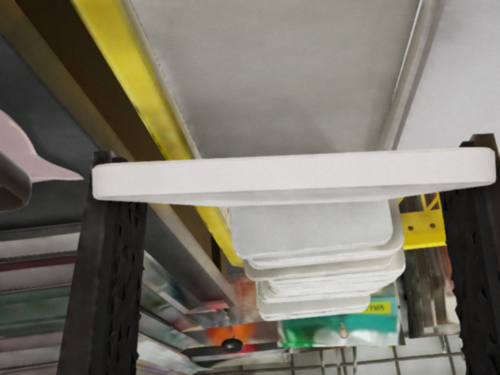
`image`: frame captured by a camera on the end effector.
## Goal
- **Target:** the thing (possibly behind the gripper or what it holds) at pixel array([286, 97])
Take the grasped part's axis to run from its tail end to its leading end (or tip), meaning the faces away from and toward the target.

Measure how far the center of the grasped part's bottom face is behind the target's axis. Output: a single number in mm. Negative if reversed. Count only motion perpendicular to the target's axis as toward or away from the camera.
3.1
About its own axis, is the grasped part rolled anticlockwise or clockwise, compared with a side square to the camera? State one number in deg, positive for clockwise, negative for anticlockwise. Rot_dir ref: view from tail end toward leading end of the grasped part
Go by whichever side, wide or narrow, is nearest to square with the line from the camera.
-1
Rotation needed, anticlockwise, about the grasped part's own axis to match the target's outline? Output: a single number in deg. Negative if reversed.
-1
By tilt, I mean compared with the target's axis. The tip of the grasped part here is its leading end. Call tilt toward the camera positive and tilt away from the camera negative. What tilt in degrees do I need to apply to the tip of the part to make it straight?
-19°
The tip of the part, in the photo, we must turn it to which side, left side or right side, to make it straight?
left
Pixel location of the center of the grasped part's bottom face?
x=291, y=180
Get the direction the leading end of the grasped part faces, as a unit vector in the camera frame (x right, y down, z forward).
[-0.03, -1.00, 0.05]
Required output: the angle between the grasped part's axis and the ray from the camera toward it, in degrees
87°
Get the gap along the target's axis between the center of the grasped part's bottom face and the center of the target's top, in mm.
28.7 mm
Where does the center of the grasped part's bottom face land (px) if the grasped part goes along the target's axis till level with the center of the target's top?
x=283, y=102
